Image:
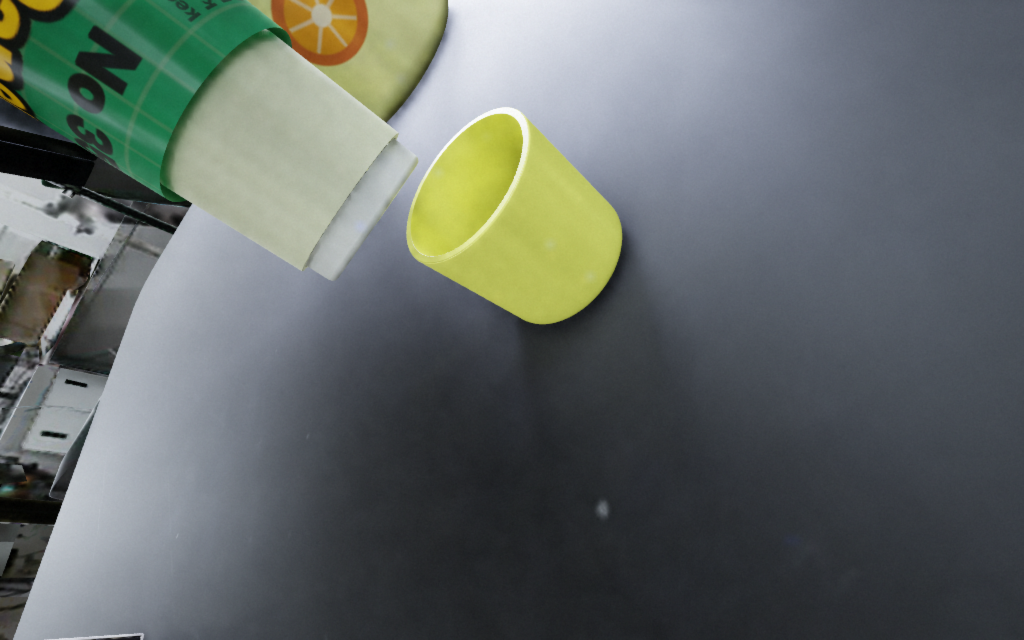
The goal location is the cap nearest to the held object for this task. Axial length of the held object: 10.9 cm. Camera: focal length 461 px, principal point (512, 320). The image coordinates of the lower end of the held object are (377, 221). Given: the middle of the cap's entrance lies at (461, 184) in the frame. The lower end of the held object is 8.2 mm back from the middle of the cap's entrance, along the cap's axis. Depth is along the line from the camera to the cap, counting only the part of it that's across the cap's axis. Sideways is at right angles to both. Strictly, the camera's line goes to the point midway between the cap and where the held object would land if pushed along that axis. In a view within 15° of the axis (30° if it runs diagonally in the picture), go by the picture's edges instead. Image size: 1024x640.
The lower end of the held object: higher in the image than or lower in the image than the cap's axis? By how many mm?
Lower, 13.1 mm
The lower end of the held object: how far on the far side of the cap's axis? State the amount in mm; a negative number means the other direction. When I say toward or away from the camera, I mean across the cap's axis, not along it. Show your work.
Leading end at (377, 221), cap at (461, 184)
Gap along the axis ≈ 8.2 mm
Pushed straight in, it lands at (417, 244)
Its miss has a component of 4.5 px further from the camera
Scale that way ≈ 2.66 px/mm
Offset = 4.5 / 2.66 = 1.7 mm
Answer: +1.7
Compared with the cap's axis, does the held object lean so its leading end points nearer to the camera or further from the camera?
Nearer
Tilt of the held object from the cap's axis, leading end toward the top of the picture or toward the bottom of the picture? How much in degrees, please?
Down, 3°
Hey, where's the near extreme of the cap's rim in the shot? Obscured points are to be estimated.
(500, 203)
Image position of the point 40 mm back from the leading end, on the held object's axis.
(121, 42)
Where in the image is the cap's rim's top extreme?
(506, 113)
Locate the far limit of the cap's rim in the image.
(431, 169)
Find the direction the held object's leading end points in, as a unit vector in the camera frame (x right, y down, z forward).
[0.77, 0.54, 0.34]
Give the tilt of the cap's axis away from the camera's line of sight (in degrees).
63°
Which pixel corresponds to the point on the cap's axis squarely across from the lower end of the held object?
(423, 155)
